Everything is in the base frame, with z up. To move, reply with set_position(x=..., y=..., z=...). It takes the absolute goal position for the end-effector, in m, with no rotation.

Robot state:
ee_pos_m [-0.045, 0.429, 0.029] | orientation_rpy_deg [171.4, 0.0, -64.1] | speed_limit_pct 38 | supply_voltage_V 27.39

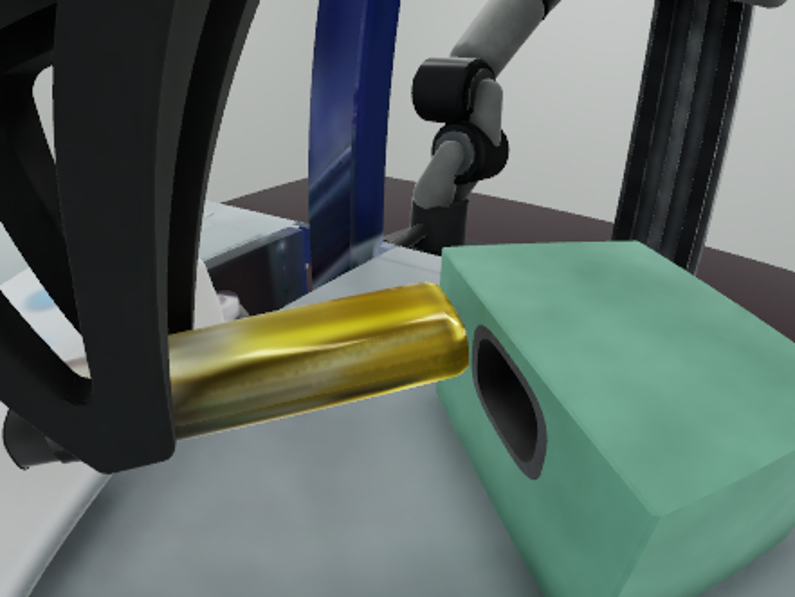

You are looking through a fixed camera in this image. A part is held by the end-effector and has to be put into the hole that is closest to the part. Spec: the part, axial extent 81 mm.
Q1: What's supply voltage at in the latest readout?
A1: 27.39 V
